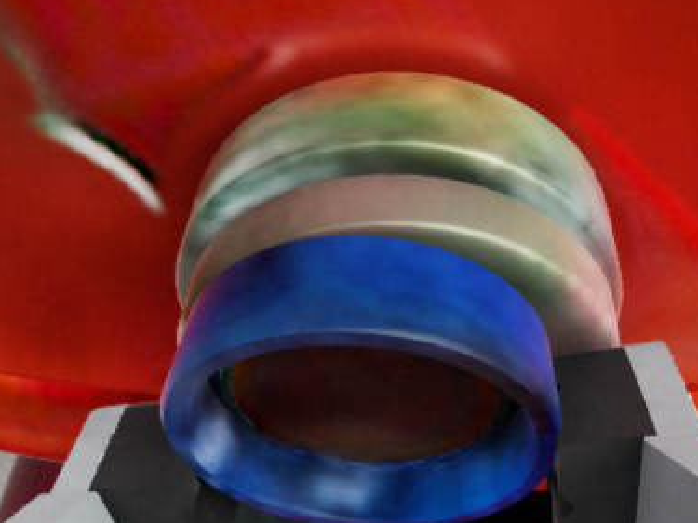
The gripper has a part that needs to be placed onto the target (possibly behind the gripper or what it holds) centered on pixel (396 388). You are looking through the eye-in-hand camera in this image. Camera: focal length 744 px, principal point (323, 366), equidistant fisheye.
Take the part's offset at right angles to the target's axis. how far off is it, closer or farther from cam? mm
closer, 8 mm
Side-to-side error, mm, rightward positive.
-4 mm
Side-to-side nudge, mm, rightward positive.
4 mm
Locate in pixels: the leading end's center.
(367, 358)
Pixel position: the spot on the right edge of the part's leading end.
(545, 371)
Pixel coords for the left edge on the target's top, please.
(178, 371)
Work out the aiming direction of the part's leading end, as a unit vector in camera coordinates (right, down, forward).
[0.10, -0.81, 0.57]
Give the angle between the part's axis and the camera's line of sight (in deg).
54.1 degrees
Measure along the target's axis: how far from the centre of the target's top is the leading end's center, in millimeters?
2 mm
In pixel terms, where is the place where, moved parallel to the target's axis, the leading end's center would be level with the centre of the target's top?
(368, 347)
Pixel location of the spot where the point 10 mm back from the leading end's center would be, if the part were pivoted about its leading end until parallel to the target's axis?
(359, 437)
